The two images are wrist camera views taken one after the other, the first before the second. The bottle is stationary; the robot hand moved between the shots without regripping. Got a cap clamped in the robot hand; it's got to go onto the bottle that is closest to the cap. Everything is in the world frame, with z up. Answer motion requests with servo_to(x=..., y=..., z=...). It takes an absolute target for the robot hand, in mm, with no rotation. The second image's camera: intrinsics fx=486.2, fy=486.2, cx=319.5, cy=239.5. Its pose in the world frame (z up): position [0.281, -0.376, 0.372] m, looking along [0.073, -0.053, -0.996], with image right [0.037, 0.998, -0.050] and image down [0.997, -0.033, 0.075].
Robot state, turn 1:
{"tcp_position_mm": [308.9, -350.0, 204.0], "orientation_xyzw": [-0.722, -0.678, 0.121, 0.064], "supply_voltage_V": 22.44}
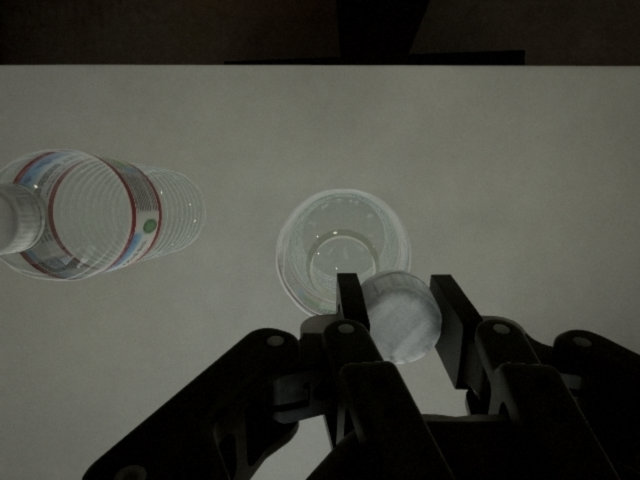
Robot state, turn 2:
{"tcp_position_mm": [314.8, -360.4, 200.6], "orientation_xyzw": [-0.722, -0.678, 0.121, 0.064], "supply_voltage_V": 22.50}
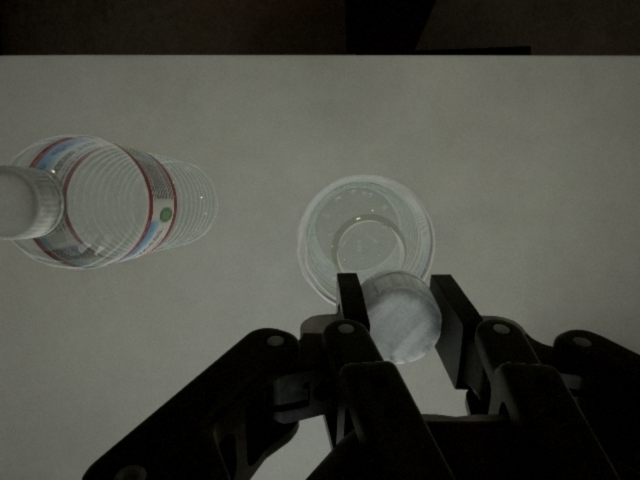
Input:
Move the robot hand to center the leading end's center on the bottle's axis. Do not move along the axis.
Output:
servo_to(x=297.3, y=-367.0, z=200.6)
